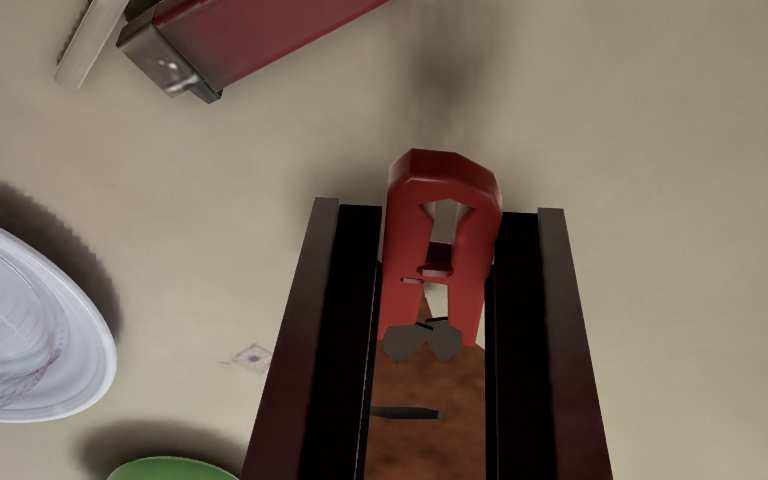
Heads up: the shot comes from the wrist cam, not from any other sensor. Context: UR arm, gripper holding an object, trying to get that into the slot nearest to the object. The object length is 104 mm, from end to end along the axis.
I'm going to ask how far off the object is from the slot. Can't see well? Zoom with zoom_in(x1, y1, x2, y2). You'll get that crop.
zoom_in(230, 140, 570, 480)
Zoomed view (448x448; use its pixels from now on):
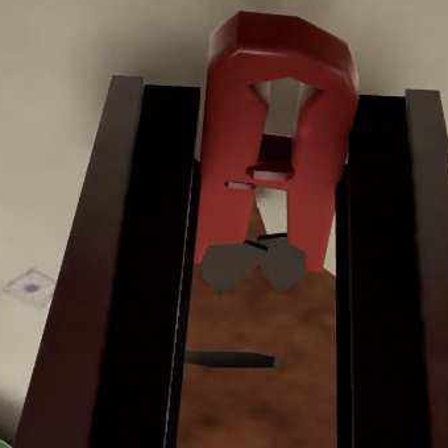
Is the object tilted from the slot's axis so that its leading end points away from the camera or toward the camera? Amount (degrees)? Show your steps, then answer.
If it were straight, the object would be seen about 35° from end-on
It's seen about 16° from end-on
Its back end leans 35 - 16 = 19° toward the camera, so its leading end points away from the camera
So: away, 19°
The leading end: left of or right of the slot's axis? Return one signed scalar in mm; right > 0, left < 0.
1.9
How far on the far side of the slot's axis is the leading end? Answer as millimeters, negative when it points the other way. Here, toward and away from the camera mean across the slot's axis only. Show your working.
Leading end at (248,294), slot at (229,359)
Gap along the axis ≈ 17.6 mm
Pushed straight in, it lands at (241,339)
Its miss has a component of 21.8 px away from the camera
Scale that way ≈ 4.03 px/mm
Offset = 21.8 / 4.03 = 5.4 mm
So: 5.4
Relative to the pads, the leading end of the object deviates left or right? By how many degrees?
left, 2°
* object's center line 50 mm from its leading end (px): (264,209)
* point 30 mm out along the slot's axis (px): (241,279)
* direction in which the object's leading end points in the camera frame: [-0.01, 0.42, 0.91]
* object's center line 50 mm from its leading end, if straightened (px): (277,127)
